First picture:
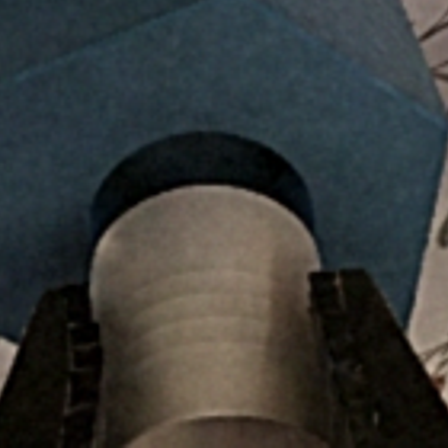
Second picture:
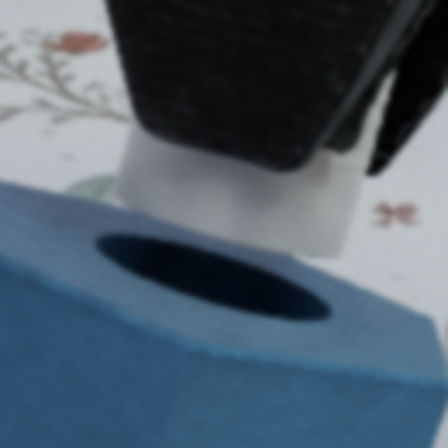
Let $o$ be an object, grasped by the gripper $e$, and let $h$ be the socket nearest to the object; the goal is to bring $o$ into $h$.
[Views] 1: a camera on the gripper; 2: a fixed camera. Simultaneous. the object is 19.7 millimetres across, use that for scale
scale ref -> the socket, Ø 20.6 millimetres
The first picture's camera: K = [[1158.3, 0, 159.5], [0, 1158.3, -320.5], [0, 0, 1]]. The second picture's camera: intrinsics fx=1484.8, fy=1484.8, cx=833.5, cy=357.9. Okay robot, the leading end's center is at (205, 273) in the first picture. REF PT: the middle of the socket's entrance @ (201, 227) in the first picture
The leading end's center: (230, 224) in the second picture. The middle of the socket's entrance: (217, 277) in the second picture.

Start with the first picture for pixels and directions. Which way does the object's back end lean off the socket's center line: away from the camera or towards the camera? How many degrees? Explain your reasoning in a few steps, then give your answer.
If it were straight, the object would be seen about 44° from end-on
It's seen about 48° from end-on
Its back end leans 48 - 44 = 4° away from the camera, so its leading end points towards the camera
=> Away, 4°
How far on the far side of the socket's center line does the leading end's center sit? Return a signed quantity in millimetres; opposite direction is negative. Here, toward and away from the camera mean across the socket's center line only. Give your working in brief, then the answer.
The first picture: leading end at (205, 273), socket at (201, 227)
The second picture: leading end at (230, 224), socket at (217, 277)
Let g be the gap along the axis, d the offset away from the first picture's camera, and s the offset to the right in the first picture
s ≈ 0.0 mm
In the first picture it looks 3.6 mm out along the axis: 0.67 g + 0.74 d = 3.6
In the second picture it looks 4.9 mm out along the axis: 0.98 g + 0.07 d - 0.2 s = 4.9
Solving: g = 5.0 mm, d = 0.4 mm
=> +0.4
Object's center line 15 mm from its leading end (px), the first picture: (217, 441)
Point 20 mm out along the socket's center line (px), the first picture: (219, 428)
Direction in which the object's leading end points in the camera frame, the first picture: [-0.02, -0.35, 0.94]
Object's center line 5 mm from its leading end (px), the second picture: (245, 171)
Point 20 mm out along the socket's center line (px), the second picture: (289, 67)
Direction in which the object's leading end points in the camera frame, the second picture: [-0.31, 0.94, 0.12]
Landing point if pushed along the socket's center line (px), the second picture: (213, 275)
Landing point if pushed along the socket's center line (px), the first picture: (201, 230)
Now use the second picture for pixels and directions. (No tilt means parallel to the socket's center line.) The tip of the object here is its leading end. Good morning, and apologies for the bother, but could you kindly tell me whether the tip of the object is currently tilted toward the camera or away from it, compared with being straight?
Toward
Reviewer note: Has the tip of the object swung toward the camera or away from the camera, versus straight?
The tip has swung 2° toward the camera.
